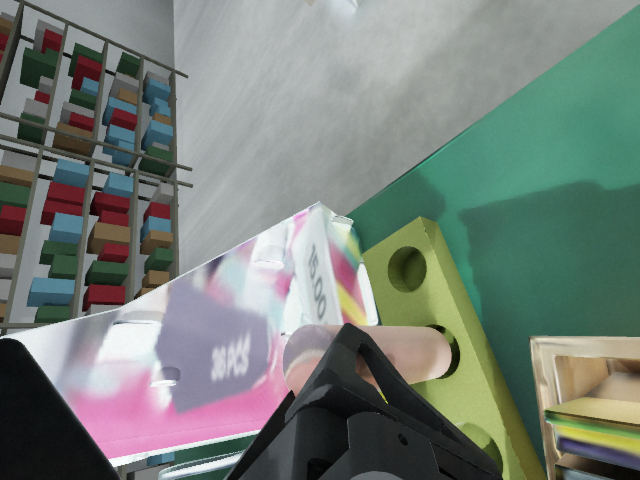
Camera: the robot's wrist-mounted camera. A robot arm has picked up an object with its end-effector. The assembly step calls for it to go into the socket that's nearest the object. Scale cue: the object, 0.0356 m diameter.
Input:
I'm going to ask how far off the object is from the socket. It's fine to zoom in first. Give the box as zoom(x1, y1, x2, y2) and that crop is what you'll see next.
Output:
zoom(300, 270, 500, 470)
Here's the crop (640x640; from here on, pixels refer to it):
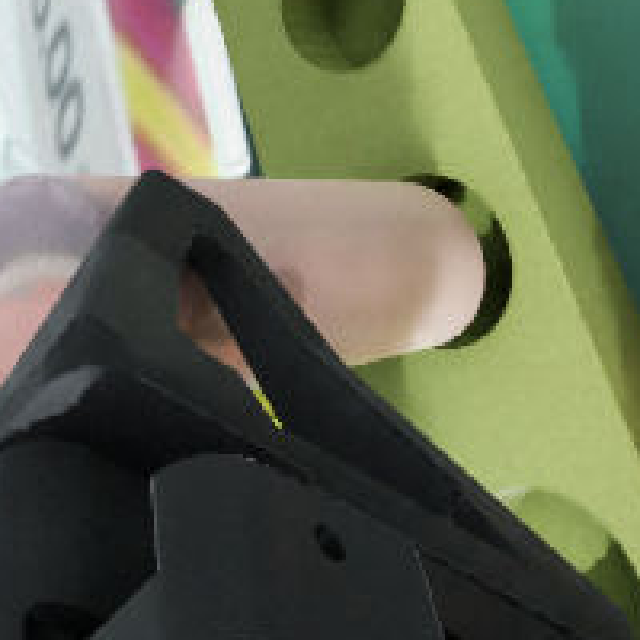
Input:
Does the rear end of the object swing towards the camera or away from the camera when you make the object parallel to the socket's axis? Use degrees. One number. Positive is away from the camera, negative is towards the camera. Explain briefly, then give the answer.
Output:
If it were straight, the object would be seen about 33° from end-on
It's seen about 24° from end-on
Its rear end leans 33 - 24 = 9° towards the camera, so its leading end points away from the camera
Final answer: 9
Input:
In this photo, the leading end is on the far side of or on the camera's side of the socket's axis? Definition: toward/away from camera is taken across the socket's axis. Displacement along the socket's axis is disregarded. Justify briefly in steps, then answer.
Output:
Leading end at (408, 263), socket at (433, 259)
Gap along the axis ≈ 5.3 mm
Pushed straight in, it lands at (421, 262)
Its miss has a component of 12.4 px away from the camera
Scale that way ≈ 3.86 px/mm
Offset = 12.4 / 3.86 = 3.2 mm
Final answer: far side
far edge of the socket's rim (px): (362, 265)
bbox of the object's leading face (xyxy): [335, 182, 486, 347]
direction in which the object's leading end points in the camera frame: [0.65, 0.19, 0.74]
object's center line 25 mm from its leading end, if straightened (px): (342, 268)
